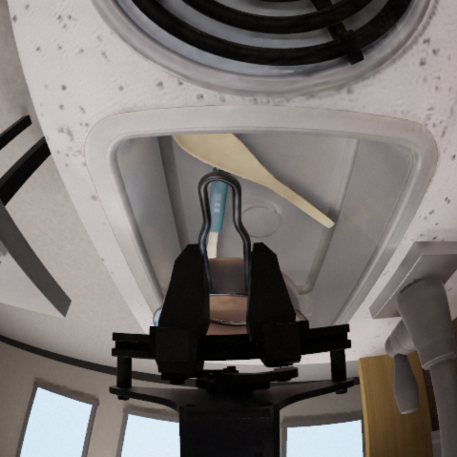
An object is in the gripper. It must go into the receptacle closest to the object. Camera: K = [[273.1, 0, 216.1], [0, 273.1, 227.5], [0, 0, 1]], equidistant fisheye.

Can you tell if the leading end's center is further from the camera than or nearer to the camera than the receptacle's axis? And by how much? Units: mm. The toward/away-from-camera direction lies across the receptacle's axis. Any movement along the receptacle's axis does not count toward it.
nearer, 9.7 mm

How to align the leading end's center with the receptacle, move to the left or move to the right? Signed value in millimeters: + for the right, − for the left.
18.9

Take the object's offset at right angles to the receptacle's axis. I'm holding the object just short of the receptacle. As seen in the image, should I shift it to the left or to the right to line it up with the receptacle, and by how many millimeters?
To the right, 18.9 mm

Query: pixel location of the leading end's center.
(232, 295)

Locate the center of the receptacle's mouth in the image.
(259, 289)

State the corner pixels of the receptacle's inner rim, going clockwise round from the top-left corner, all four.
(100, 138), (428, 147), (321, 345), (179, 342)

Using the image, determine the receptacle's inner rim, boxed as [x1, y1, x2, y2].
[100, 138, 428, 345]

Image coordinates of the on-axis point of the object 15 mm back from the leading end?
(231, 314)

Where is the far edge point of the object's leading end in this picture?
(234, 322)

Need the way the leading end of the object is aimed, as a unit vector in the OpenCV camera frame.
[0.09, -0.70, 0.71]

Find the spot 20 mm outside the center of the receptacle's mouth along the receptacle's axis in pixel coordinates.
(259, 312)

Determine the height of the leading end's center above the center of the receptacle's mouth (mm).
11.4 mm

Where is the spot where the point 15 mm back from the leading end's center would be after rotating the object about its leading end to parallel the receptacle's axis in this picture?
(231, 314)

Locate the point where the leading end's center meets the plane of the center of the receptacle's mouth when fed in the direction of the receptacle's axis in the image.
(233, 281)
